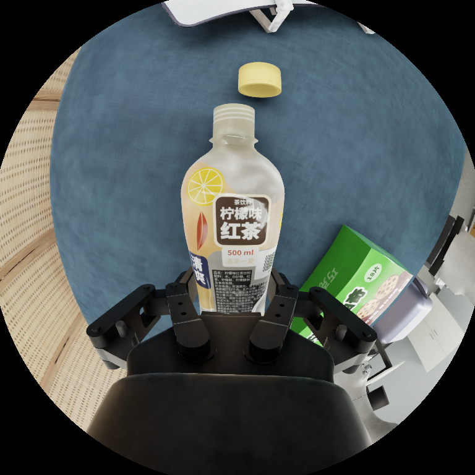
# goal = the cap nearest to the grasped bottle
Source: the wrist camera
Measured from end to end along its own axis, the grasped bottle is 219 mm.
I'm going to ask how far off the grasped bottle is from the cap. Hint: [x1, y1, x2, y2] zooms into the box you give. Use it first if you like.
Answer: [80, 0, 340, 260]
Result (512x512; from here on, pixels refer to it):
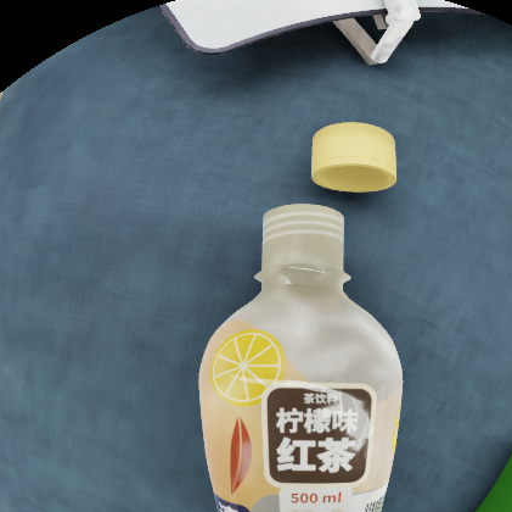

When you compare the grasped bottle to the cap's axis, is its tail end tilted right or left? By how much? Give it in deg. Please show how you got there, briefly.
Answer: Leading end at [303, 218]
50 mm back along its center line: [301, 365]
If it were straight, that would be at [302, 363]
The difference has a component of 0.2 px right
At about 3.01 px/mm, that's 0.2 / 3.01 = 0.1 mm
Its tail end leans asin(0.1 / 50) = 0° that way
Answer: 0 degrees

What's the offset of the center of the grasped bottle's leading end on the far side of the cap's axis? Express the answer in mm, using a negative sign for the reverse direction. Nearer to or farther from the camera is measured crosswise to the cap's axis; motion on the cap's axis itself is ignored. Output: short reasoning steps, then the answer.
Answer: Leading end at [303, 218], cap at [353, 179]
Gap along the axis ≈ 20.8 mm
Pushed straight in, it lands at [304, 164]
Its miss has a component of 14.1 px towards the camera
Scale that way ≈ 1.02 px/mm
Offset = 14.1 / 1.02 = 13.8 mm
Answer: -13.8

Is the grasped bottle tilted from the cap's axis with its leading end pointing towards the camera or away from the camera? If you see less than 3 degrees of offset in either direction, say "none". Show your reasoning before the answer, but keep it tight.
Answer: If it were straight, the grasped bottle would be seen about 75° from end-on
It's seen about 69° from end-on
Its tail end leans 75 - 69 = 6° towards the camera, so its leading end points away from the camera
Answer: Away
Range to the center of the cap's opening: 13.8 cm
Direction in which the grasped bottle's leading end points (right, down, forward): [0.02, -0.93, -0.37]
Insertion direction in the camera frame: [0.01, -0.89, -0.46]
